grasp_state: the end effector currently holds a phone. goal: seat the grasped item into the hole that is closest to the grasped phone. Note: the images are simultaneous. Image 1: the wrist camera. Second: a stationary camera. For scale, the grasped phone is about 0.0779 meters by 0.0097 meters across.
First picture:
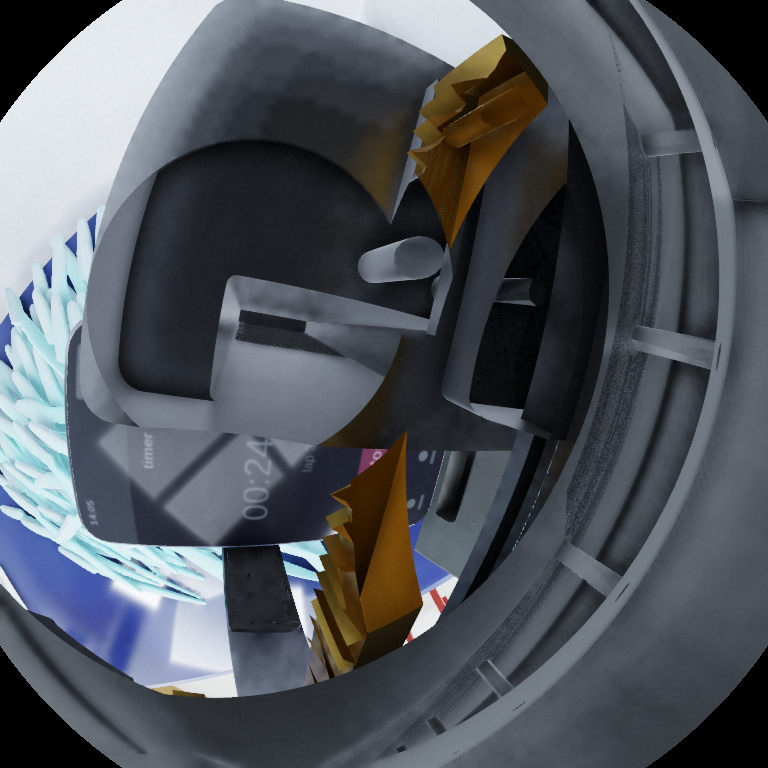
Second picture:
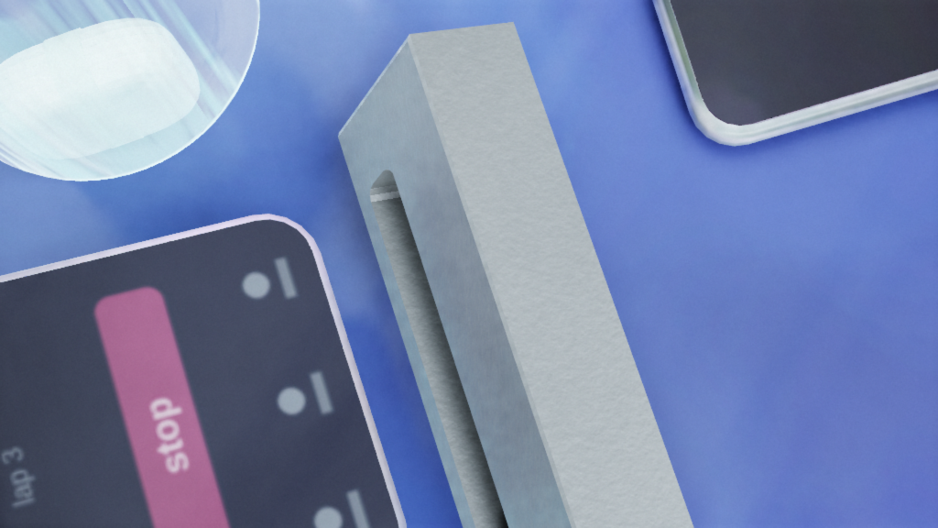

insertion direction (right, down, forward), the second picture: [0.87, -0.17, 0.46]
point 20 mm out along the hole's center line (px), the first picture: (441, 453)
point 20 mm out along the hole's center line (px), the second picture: (347, 384)

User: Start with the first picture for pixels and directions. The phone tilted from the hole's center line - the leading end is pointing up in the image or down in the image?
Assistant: down
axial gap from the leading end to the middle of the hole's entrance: 16.1 mm

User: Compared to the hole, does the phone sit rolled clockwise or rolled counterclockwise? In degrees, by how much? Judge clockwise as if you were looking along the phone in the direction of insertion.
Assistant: 0.5 deg clockwise

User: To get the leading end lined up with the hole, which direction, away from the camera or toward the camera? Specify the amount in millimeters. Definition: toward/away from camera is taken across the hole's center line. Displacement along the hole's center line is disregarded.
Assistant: 3.3 mm toward

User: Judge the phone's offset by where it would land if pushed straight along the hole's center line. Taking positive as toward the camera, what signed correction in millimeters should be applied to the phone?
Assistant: +3.3 mm
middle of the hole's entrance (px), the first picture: (464, 449)
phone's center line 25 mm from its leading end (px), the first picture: (397, 452)
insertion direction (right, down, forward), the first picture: [0.71, 0.07, 0.70]
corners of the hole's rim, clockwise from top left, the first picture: (471, 367), (495, 373), (453, 524), (434, 513)
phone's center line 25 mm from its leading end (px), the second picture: (237, 421)
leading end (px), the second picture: (360, 387)

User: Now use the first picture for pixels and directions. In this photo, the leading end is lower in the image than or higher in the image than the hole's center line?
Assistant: higher

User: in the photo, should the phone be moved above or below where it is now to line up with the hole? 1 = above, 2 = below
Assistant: 2

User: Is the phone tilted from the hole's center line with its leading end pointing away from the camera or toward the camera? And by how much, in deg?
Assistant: 9.9 deg toward
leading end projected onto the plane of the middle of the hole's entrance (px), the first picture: (458, 447)
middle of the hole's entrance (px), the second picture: (438, 363)
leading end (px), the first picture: (440, 450)
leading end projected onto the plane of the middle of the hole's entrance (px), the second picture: (432, 370)

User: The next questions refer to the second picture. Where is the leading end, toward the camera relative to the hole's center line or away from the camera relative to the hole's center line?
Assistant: away

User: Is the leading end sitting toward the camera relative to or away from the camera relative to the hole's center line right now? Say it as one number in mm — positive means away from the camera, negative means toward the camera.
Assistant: 3.4
